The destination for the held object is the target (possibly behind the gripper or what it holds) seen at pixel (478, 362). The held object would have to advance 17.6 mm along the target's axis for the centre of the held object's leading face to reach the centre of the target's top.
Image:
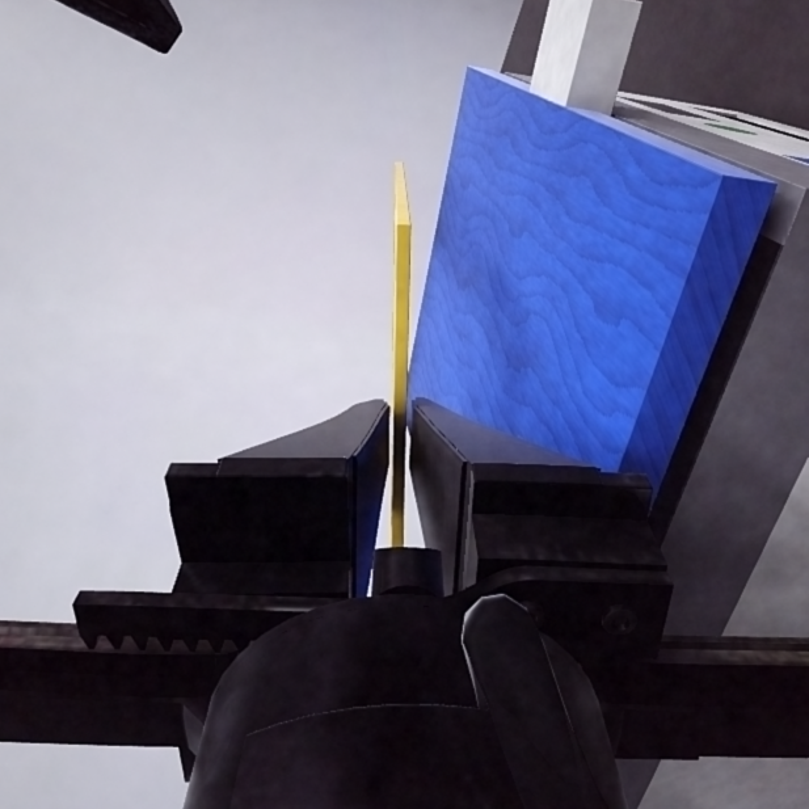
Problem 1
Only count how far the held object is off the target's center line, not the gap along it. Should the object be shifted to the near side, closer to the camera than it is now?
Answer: Yes
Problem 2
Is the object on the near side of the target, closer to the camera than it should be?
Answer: No
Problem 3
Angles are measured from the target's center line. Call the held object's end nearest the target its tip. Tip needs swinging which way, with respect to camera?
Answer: Away from the camera.
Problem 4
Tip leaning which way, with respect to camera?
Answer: Toward the camera.
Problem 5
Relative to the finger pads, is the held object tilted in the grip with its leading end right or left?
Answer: Right
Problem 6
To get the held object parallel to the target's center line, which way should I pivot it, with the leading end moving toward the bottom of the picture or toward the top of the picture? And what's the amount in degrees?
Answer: Down, 5°
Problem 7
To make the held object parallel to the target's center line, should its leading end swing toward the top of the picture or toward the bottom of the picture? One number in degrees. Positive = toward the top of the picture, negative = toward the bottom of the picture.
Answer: -5
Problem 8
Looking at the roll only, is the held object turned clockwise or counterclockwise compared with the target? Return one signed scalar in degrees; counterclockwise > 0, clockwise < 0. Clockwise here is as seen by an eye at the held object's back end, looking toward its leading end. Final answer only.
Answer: 5
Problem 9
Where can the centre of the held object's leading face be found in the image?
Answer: (402, 348)
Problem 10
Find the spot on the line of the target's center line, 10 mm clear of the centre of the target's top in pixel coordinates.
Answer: (446, 359)
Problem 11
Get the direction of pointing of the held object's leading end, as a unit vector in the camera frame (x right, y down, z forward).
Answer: [1.00, 0.01, 0.00]
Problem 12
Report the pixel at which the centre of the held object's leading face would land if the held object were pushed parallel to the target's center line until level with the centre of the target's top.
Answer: (454, 353)
